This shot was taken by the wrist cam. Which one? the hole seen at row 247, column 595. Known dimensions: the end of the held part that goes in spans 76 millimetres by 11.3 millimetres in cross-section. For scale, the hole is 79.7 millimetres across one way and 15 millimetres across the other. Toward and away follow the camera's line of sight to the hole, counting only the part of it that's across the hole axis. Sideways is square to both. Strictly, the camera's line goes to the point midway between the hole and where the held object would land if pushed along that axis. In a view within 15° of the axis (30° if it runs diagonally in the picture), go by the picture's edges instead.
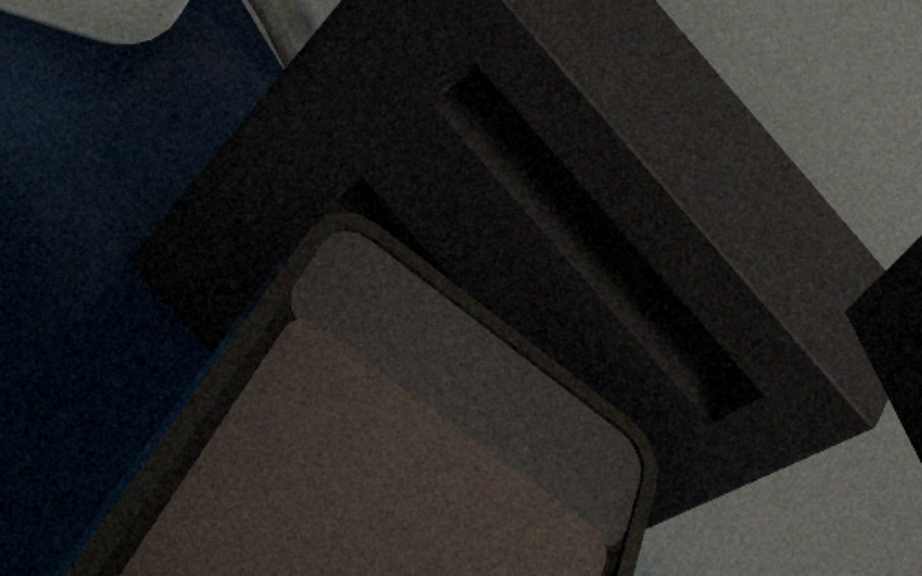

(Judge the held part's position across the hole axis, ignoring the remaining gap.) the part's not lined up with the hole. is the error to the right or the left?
to the left

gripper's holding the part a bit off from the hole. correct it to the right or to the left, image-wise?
to the right

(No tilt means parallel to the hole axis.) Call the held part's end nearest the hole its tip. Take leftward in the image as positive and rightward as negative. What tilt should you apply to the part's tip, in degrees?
-14°

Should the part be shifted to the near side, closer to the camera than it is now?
Yes
